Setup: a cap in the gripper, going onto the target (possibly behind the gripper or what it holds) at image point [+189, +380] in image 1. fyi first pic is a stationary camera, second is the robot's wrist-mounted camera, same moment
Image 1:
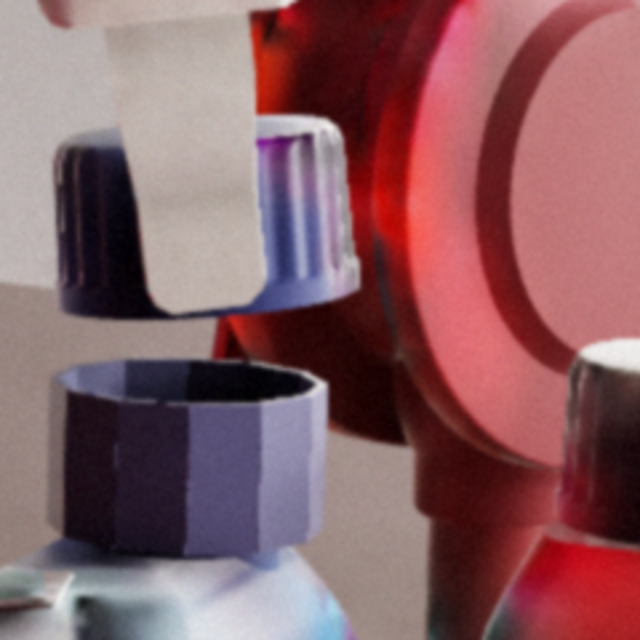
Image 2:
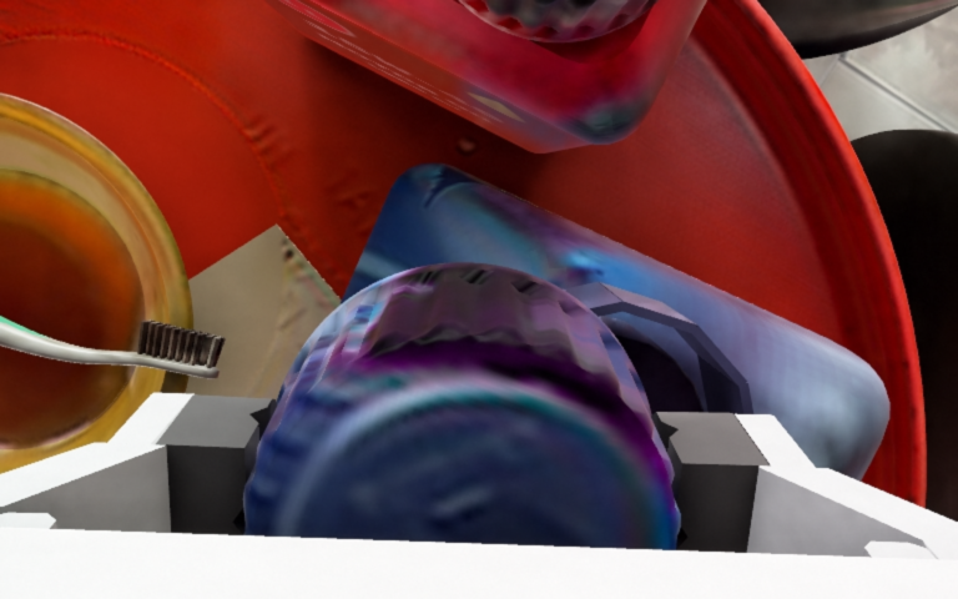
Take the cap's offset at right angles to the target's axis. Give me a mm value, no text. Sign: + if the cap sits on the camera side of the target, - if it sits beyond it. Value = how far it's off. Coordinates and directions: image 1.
-22
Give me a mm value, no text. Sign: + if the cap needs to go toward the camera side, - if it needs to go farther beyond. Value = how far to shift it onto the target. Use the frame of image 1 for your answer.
22
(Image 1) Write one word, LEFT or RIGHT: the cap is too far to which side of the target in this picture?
RIGHT
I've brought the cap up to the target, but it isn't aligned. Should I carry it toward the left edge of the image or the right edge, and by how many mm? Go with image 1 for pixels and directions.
The left edge, 3 mm
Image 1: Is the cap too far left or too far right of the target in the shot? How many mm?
Right, 3 mm
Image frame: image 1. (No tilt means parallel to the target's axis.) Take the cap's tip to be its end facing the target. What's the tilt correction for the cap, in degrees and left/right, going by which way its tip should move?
6° left
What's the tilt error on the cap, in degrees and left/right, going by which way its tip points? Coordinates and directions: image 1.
6° right
